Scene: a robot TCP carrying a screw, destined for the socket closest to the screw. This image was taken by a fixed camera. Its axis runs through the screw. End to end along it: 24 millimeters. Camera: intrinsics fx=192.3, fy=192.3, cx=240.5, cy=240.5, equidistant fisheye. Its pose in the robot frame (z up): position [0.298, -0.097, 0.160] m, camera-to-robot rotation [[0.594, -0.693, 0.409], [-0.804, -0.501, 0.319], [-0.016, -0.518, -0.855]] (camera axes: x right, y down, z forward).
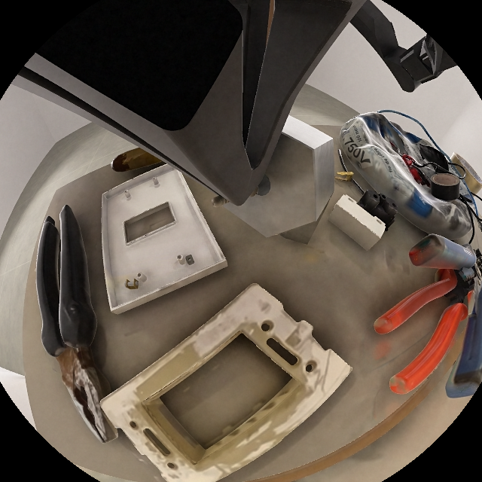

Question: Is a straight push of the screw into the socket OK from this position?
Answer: No. Tilt the screw's rear end 6 degrees toward the bottom of the picture and 12 degrees away from the viewer, pivoting on its leading end. Shift the screw 2.9 mm toward the viewer. Then slide it straight in.
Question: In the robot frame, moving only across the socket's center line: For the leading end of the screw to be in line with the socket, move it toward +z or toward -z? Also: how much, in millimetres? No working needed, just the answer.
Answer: 2.4 mm +z
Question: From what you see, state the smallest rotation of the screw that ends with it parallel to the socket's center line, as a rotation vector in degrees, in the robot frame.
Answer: [0, -13, -2]
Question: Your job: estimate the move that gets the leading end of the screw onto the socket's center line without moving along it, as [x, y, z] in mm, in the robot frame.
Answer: [0.6, -1.6, 2.4]
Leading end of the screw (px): (252, 188)
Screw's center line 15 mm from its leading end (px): (231, 196)
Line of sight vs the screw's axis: 29 degrees
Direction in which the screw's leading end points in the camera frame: [0.51, -0.40, 0.76]
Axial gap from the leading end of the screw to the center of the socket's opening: 1.3 mm
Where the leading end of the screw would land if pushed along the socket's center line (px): (254, 186)
